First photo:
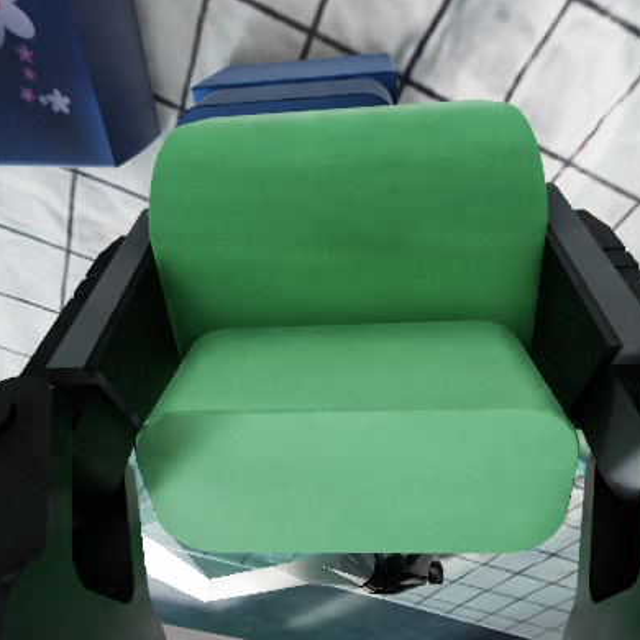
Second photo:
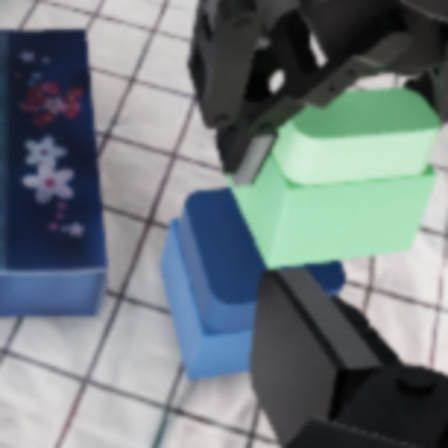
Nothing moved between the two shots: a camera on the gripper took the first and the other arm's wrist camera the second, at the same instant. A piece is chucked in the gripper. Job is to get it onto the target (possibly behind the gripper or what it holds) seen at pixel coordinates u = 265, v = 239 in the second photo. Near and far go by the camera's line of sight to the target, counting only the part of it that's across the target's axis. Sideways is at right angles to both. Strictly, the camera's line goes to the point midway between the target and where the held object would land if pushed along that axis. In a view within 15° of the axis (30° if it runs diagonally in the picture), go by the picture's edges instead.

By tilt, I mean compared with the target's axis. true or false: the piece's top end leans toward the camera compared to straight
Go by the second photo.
false

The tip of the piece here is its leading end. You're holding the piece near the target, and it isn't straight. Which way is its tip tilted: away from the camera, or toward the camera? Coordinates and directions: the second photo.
toward

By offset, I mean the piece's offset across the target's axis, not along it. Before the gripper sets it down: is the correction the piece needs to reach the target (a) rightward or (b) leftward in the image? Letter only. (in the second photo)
b

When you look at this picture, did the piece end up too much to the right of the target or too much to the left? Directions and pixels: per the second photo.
right

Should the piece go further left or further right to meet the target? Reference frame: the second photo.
left

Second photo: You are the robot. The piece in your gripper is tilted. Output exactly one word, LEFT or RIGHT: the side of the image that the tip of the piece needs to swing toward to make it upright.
LEFT

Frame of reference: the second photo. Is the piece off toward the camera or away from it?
away

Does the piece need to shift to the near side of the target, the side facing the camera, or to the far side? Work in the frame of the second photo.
near
